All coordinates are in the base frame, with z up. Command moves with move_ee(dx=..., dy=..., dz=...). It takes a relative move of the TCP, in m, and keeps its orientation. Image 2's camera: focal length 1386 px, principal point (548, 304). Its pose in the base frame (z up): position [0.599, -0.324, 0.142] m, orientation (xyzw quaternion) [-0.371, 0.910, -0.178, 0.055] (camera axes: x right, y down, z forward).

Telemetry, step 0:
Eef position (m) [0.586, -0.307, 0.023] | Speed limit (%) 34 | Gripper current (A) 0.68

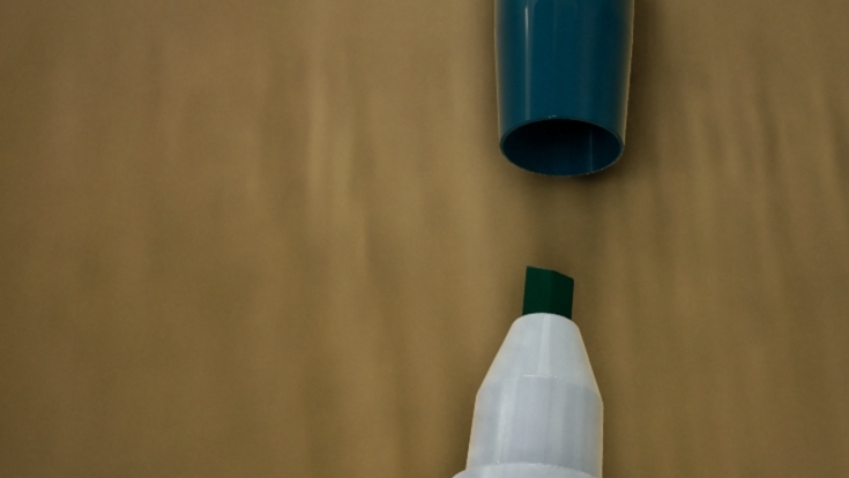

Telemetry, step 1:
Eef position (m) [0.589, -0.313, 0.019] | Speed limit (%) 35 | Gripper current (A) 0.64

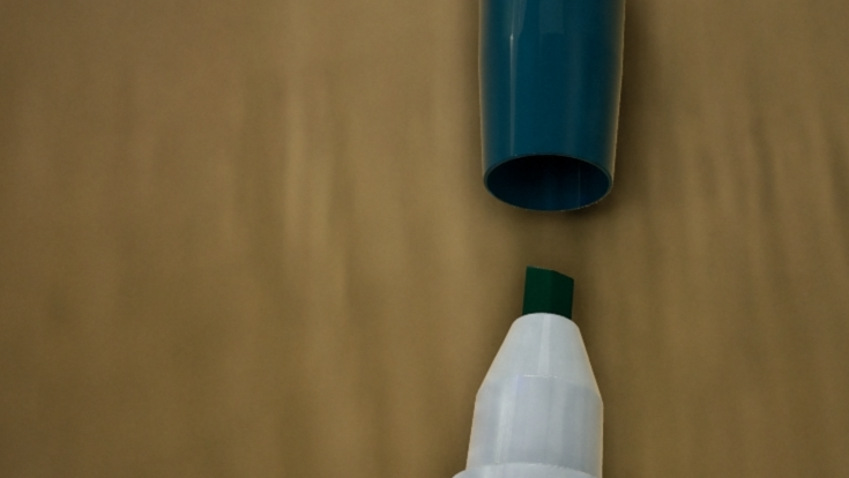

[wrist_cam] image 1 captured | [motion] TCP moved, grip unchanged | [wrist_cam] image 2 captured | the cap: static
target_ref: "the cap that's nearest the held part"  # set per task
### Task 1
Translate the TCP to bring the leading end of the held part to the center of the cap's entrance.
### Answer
move_ee(dx=0.008, dy=-0.008, dz=-0.005)

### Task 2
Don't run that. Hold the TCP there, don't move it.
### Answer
move_ee(dx=0.000, dy=0.000, dz=0.000)
